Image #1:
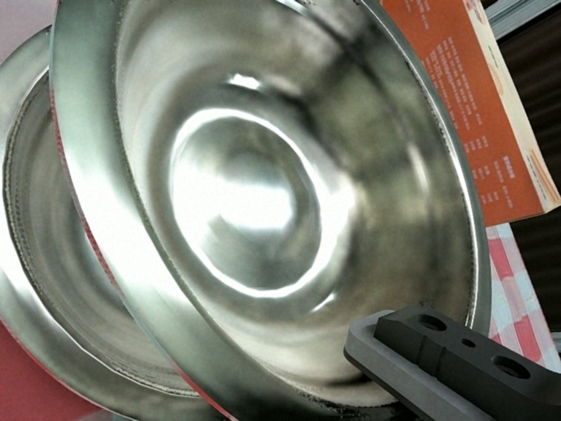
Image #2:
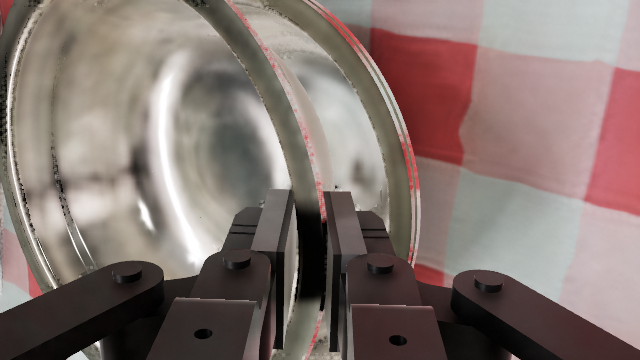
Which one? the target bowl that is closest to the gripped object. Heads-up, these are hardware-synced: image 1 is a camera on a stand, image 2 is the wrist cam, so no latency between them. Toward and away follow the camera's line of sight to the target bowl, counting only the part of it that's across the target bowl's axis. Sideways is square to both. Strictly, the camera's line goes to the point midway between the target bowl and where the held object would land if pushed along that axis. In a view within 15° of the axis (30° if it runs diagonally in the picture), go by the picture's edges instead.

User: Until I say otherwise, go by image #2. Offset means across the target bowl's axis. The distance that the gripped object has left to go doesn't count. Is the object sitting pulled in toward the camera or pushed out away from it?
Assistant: Pulled in toward the camera, 5.9 mm.
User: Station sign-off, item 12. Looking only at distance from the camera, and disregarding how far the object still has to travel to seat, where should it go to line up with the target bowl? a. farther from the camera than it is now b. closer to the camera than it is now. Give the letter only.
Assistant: a
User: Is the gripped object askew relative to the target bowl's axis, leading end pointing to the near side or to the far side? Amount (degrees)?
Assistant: 0°
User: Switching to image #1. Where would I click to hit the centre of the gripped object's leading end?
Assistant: (259, 199)
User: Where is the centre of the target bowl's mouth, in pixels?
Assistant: (234, 194)
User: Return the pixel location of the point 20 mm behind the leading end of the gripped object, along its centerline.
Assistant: (299, 178)
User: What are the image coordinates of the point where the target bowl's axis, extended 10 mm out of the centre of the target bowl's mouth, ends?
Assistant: (251, 184)
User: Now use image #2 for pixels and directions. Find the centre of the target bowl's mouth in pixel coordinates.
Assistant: (236, 182)
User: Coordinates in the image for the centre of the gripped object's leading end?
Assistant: (236, 162)
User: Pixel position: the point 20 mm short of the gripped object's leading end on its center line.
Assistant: (190, 177)
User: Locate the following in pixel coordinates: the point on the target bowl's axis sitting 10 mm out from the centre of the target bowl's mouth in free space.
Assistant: (214, 190)
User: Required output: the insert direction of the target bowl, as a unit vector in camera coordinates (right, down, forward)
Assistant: [0.59, -0.25, 0.76]
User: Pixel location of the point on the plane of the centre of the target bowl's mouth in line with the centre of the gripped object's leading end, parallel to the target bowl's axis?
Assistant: (241, 160)
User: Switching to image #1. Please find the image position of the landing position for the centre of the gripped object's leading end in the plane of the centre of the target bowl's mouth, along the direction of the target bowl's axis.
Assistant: (255, 201)
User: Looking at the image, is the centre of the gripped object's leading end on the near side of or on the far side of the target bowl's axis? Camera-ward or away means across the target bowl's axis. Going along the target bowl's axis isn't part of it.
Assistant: Far side
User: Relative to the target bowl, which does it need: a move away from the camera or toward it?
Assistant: toward
